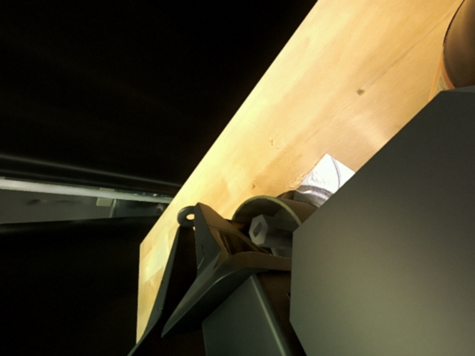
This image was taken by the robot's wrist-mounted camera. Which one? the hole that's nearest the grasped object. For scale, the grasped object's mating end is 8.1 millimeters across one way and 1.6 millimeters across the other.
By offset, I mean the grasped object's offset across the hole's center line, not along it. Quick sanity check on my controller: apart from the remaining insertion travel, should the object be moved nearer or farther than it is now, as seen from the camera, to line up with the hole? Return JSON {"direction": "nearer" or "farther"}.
{"direction": "nearer"}
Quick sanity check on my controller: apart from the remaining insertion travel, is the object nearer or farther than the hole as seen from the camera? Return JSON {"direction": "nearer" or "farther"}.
{"direction": "farther"}
